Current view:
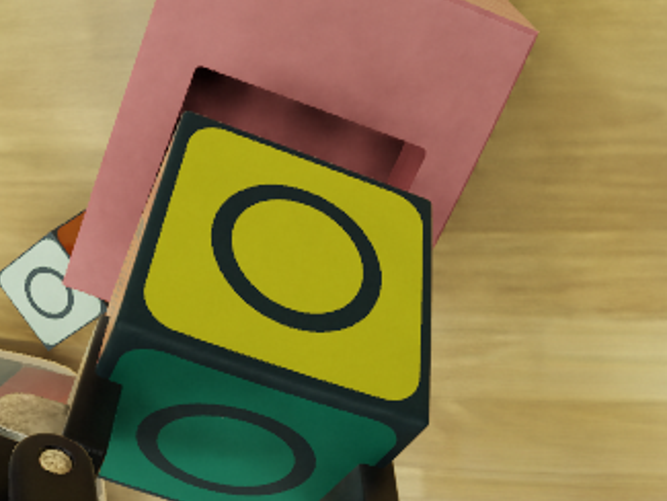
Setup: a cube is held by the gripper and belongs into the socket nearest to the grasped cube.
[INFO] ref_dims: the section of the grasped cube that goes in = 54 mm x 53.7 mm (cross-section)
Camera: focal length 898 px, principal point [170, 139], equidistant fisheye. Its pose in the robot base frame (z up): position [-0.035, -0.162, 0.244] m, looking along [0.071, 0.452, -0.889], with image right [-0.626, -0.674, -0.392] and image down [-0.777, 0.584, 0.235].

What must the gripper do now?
Tilt the cube's rear end 5 degrees to the right and 17 degrees toward the viewer, pivoting on its leading end. Move the cube 0.5 mm to the right. Then push it straight in.

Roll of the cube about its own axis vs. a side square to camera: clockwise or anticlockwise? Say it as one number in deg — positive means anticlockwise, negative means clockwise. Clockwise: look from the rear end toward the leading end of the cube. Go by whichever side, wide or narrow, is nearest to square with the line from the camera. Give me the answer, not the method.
-13

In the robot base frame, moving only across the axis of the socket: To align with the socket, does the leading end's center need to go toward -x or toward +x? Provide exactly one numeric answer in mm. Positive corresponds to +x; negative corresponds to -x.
-0.5

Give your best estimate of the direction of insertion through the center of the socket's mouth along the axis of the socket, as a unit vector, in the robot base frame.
[0.28, 0.11, -0.95]

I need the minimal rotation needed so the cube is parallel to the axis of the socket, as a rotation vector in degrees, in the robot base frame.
[15, 8, 5]

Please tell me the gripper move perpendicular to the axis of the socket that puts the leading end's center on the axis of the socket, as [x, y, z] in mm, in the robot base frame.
[-0.5, -0.3, -0.2]
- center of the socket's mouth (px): [270, 212]
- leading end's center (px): [266, 238]
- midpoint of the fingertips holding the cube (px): [229, 396]
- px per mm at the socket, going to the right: 4.4
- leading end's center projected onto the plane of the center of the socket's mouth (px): [268, 211]
